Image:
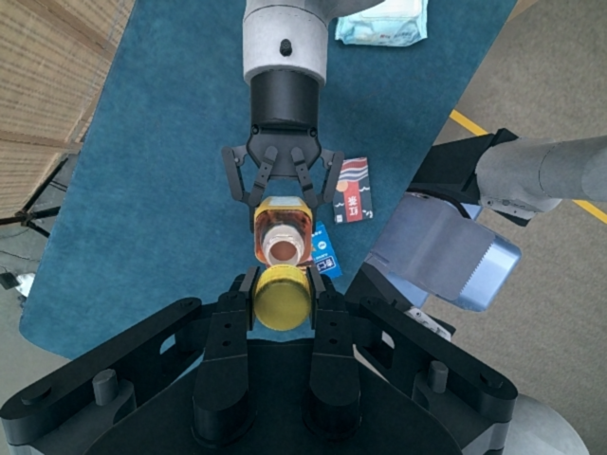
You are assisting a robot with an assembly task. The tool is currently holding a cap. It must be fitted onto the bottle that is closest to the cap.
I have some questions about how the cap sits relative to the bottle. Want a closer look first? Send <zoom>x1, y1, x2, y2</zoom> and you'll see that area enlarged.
<zoom>230, 210, 340, 320</zoom>
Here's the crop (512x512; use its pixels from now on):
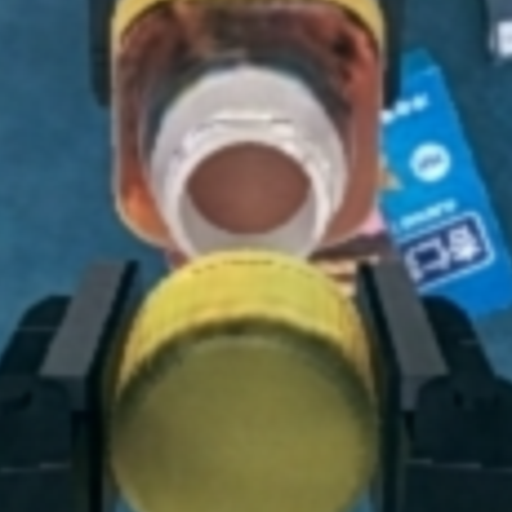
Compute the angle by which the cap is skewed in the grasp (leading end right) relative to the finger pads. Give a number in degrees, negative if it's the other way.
0
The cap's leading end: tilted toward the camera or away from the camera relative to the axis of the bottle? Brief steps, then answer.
Leading end at [248, 355]
20 mm back along its center line: [245, 445]
If it were straight, that would be at [247, 433]
The difference has a component of 12.5 px away from the camera
At about 8.09 px/mm, that's 12.5 / 8.09 = 1.5 mm
Its rear end leans asin(1.5 / 20) = 4° that way, so its leading end points toward the camera
Final answer: toward
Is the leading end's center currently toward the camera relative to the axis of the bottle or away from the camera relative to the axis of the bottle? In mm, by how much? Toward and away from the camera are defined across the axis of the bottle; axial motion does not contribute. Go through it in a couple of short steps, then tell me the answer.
Leading end at [248, 355], bottle at [248, 208]
Gap along the axis ≈ 32.2 mm
Pushed straight on, it lands at [248, 265]
Its miss has a component of 57.5 px away from the camera
Scale that way ≈ 6.03 px/mm
Offset = 57.5 / 6.03 = 9.5 mm
Final answer: 9.5 mm away
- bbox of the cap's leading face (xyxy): [127, 246, 367, 458]
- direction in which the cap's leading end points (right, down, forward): [-0.07, -0.28, 0.96]
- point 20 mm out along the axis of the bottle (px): [248, 253]
